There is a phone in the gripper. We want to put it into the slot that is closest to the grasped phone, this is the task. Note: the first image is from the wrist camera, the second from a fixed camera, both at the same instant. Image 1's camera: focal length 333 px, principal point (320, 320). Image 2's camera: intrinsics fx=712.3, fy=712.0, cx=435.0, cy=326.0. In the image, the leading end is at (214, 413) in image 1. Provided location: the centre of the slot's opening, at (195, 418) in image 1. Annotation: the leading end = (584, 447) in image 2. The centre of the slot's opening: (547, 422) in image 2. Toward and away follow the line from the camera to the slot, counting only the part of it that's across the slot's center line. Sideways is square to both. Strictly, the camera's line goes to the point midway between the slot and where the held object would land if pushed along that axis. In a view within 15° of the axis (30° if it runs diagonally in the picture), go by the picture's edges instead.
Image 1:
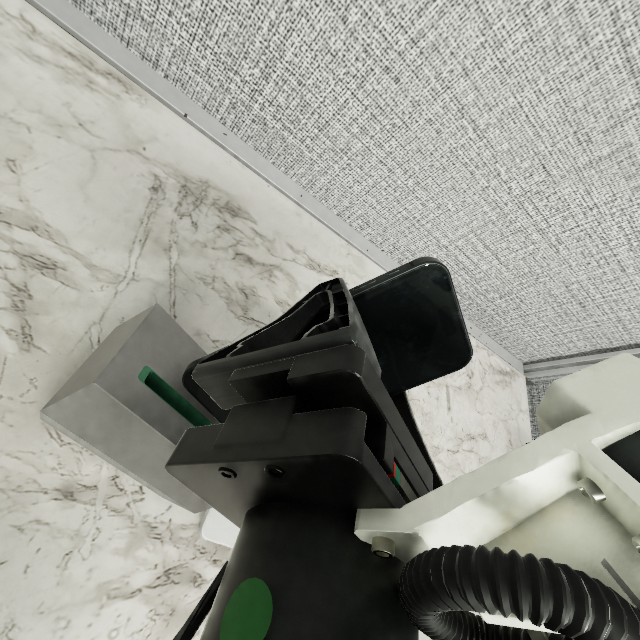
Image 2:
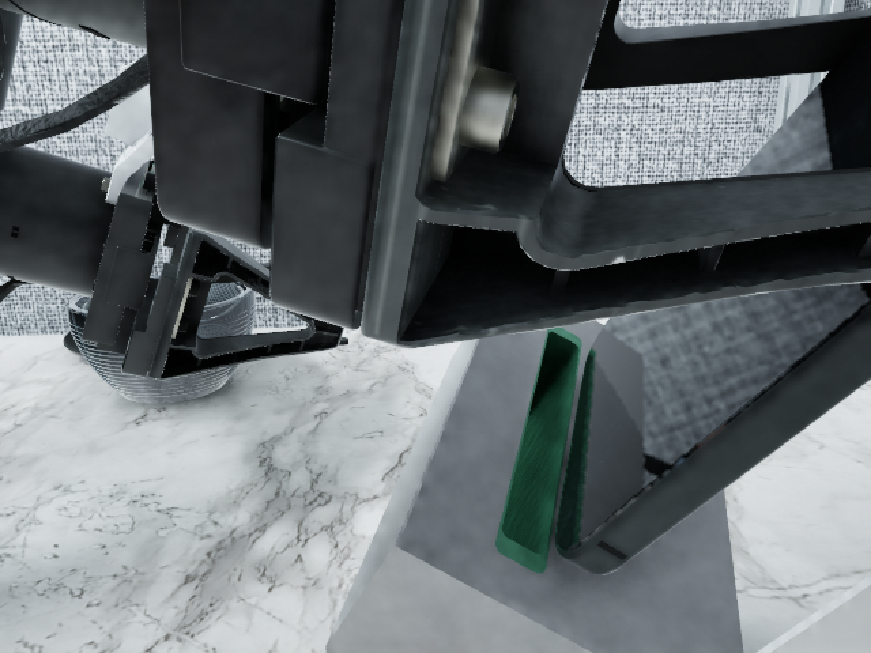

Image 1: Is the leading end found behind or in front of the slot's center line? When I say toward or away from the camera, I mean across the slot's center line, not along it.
Behind
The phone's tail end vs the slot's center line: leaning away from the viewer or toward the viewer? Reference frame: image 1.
Away
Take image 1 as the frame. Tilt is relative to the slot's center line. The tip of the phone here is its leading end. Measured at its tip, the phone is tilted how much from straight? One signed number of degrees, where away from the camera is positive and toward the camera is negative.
-5°
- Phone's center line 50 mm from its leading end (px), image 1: (290, 381)
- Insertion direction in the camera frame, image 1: [-0.87, 0.42, 0.27]
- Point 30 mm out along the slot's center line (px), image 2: (623, 323)
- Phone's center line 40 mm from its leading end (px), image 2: (716, 319)
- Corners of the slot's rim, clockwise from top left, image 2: (549, 329), (580, 346), (545, 558), (500, 533)
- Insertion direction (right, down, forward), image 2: [-0.41, 0.72, 0.56]
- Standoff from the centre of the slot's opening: 5 mm
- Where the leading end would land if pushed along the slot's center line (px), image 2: (572, 460)
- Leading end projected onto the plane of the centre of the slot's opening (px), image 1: (208, 416)
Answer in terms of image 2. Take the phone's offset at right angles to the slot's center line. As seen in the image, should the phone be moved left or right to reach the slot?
Left
